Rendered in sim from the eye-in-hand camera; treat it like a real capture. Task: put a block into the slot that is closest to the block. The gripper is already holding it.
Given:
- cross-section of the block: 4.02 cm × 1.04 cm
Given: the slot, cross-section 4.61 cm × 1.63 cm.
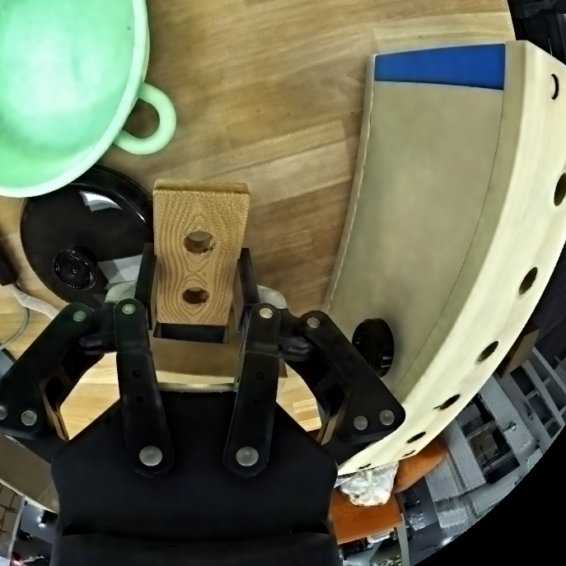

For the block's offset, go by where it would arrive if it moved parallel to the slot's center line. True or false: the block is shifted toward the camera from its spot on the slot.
True
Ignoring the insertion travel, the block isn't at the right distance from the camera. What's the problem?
It's too close to the camera.
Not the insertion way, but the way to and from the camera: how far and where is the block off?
17.5 mm too close to the camera
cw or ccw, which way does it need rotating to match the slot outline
cw
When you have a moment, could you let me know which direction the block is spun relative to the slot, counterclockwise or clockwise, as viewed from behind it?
Counterclockwise
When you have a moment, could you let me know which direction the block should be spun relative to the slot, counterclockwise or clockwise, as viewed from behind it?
Clockwise
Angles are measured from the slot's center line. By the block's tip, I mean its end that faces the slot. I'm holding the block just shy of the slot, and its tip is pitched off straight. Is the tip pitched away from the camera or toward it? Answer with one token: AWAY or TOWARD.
AWAY
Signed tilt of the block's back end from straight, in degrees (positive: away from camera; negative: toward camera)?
-9.8°
